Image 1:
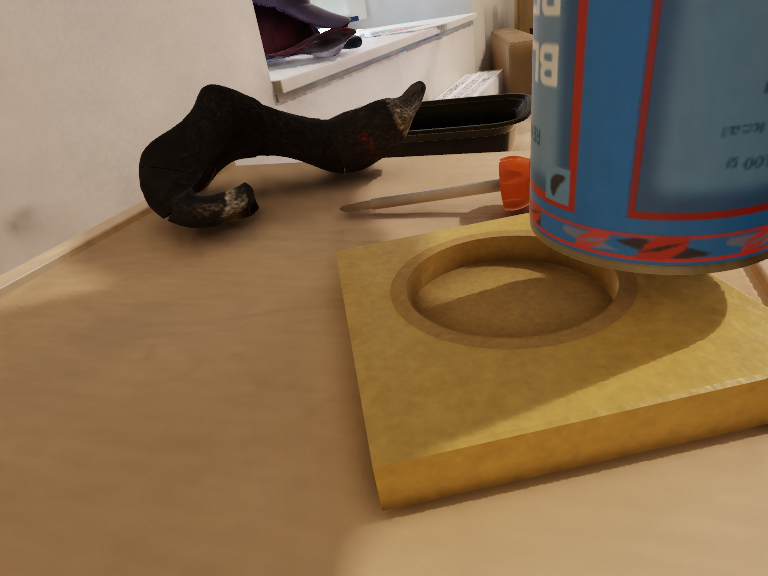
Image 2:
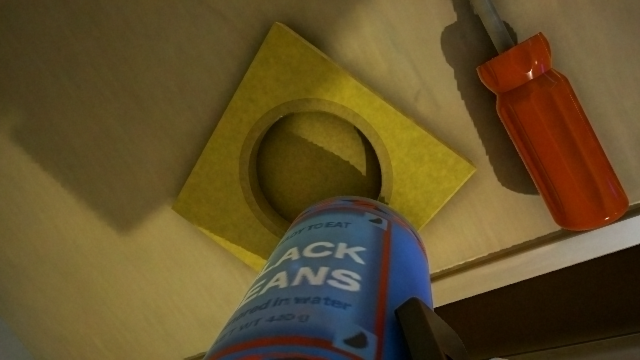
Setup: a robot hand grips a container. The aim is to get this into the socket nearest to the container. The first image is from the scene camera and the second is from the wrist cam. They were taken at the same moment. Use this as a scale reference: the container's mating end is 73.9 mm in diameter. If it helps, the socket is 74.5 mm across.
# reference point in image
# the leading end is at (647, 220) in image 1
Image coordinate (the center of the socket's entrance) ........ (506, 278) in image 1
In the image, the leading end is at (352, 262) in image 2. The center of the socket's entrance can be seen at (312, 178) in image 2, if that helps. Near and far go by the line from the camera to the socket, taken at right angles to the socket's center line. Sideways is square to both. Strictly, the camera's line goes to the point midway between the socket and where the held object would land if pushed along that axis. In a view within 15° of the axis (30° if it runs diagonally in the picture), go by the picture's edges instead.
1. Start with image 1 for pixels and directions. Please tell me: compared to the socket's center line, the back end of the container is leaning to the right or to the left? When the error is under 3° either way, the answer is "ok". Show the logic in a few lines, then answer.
Leading end at (647, 220)
50 mm back along its center line: (671, 52)
If it were straight, that would be at (666, 52)
The difference has a component of 4.7 px to the right
At about 4.12 px/mm, that's 4.7 / 4.12 = 1.1 mm
Its back end leans asin(1.1 / 50) = 1° that way, so its leading end points to the left
Final answer: ok
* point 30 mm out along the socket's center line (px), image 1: (504, 200)
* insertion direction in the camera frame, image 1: [0.14, 0.86, 0.48]
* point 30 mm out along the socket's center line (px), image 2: (297, 197)
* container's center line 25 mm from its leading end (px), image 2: (345, 292)
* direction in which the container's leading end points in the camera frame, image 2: [0.21, -0.32, 0.92]
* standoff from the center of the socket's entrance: 20.3 mm
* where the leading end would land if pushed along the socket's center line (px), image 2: (357, 244)
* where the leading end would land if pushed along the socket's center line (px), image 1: (641, 274)
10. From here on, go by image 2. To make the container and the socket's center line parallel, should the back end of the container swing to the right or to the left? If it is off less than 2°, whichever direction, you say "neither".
neither
